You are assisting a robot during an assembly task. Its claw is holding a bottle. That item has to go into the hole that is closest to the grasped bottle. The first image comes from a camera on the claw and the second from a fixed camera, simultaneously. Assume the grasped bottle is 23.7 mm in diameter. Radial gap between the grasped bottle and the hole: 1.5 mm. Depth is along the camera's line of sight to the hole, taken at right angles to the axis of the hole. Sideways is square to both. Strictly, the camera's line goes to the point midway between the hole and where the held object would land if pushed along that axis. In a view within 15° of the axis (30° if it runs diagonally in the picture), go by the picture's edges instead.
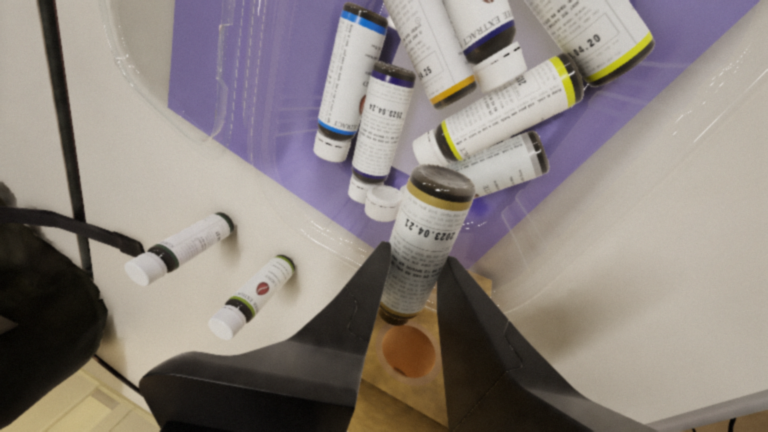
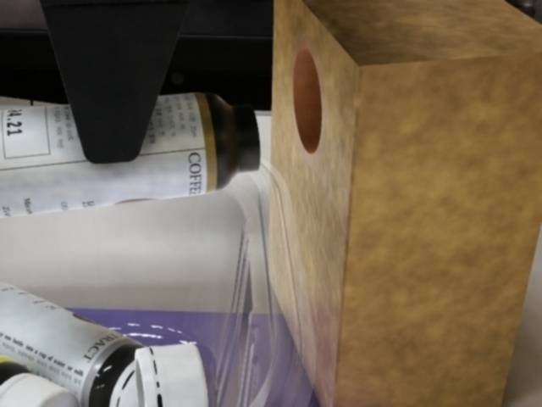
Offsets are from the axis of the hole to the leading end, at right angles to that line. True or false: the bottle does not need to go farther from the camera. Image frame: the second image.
False
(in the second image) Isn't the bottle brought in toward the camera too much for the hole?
Yes
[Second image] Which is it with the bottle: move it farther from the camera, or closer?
Move it farther from the camera, 10.8 mm.
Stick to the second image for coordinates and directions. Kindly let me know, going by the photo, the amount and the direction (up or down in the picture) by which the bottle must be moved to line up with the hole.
Up, 7.8 mm
